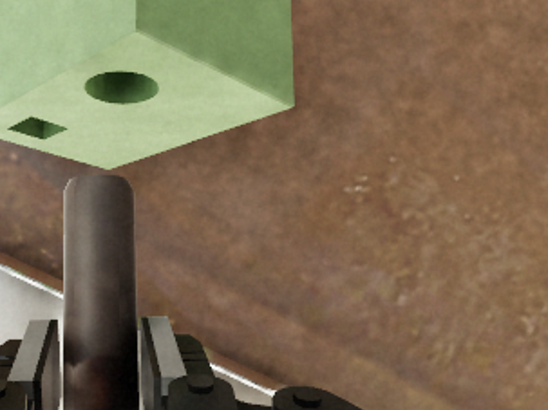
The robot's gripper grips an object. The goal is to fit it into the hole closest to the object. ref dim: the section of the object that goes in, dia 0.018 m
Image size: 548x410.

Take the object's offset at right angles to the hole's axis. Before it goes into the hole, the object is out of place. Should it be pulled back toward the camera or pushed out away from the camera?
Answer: Pushed out
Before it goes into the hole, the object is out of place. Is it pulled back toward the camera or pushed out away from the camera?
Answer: Pulled back
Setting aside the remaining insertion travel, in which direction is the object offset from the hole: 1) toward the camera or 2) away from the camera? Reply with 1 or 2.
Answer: 1
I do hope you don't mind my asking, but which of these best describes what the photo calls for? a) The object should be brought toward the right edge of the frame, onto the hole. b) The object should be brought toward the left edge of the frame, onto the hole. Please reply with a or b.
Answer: a
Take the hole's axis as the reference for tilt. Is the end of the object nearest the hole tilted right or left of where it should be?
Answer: left
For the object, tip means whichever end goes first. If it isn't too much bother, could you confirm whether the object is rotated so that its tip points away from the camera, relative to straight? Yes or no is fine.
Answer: No
